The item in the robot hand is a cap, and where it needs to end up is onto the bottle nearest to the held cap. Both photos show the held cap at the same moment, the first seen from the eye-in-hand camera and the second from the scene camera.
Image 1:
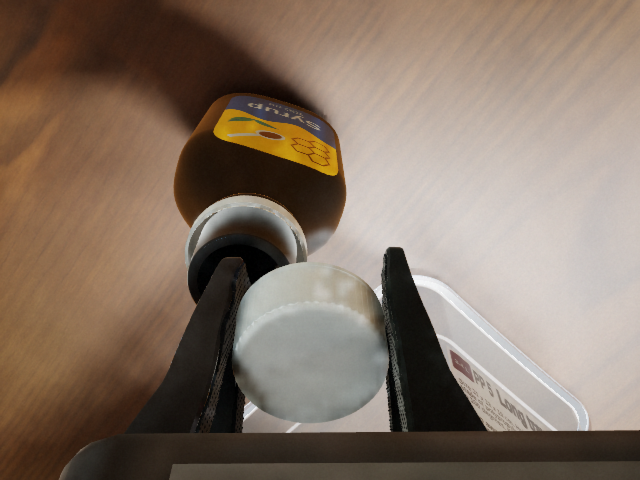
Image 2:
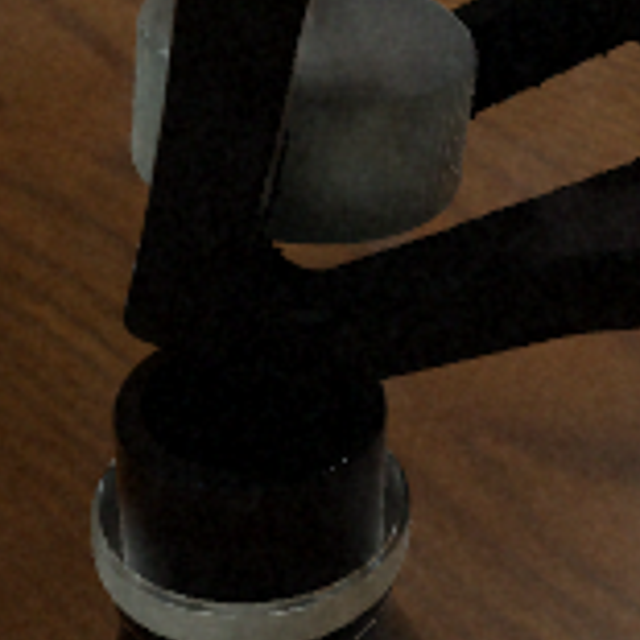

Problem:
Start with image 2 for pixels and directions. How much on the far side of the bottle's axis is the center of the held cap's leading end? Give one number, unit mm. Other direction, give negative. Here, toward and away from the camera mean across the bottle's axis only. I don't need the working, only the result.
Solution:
+15.5
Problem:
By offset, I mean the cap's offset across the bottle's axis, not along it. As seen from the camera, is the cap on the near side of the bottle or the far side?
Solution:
far
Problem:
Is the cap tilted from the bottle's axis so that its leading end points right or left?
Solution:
left
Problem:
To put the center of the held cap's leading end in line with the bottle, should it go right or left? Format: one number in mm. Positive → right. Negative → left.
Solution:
-4.6
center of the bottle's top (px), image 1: (240, 283)
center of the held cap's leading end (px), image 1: (310, 324)
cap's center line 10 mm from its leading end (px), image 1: (310, 355)
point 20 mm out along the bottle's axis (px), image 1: (230, 330)
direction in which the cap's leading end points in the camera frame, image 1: [-0.02, -0.49, 0.87]
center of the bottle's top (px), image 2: (252, 399)
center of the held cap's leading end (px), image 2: (300, 156)
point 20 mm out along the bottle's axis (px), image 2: (248, 215)
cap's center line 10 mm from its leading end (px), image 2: (309, 61)
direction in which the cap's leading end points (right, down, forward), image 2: [-0.20, 0.81, 0.55]
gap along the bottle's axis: 16.8 mm
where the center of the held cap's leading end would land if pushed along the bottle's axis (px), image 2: (300, 300)
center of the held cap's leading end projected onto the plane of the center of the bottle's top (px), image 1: (311, 285)
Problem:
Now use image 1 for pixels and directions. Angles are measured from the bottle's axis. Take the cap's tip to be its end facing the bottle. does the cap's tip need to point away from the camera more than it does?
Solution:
yes
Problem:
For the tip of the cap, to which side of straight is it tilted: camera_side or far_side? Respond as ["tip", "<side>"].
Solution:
["tip", "camera_side"]
